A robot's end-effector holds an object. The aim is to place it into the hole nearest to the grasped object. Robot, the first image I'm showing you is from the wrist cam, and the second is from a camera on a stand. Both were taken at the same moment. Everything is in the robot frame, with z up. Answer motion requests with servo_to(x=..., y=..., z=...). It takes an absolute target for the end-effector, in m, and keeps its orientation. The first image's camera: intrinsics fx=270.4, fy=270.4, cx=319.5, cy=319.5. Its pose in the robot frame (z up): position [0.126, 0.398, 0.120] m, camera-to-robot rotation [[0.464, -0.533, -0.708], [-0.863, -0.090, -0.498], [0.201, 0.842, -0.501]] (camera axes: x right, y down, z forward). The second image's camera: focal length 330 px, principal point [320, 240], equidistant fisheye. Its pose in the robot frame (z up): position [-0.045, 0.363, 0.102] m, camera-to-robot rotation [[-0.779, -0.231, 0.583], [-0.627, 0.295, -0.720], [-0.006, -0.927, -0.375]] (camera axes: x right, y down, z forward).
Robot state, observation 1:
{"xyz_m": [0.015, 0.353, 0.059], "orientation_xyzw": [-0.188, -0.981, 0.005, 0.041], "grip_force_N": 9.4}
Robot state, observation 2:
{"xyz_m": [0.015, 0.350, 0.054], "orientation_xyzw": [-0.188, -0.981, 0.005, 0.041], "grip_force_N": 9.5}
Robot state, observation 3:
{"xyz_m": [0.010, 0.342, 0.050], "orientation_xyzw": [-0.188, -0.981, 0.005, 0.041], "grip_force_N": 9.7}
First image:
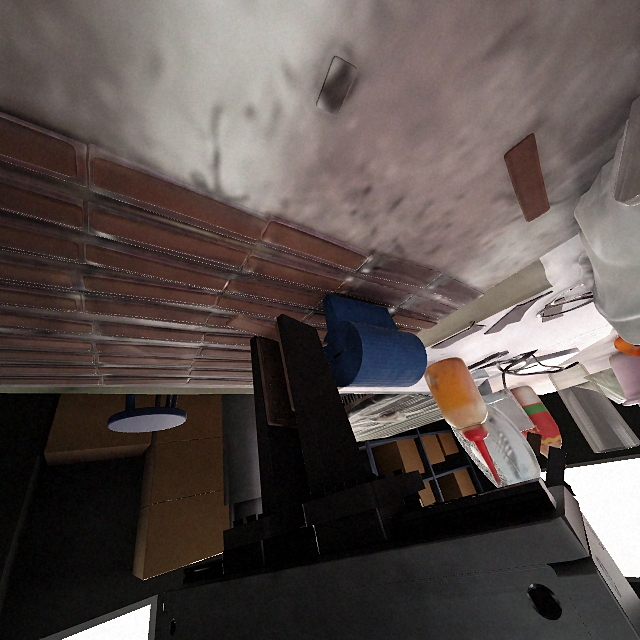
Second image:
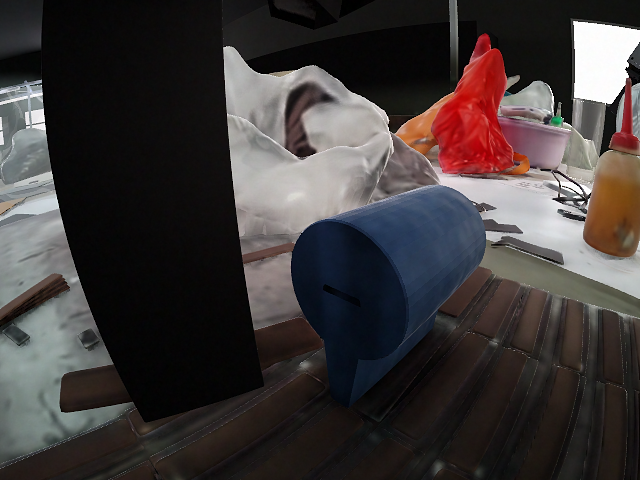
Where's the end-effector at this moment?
[0.010, 0.342, 0.050]
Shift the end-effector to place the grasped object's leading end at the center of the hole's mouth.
servo_to(x=0.011, y=0.330, z=0.054)
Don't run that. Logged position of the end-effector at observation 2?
[0.015, 0.350, 0.054]
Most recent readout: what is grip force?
9.7 N
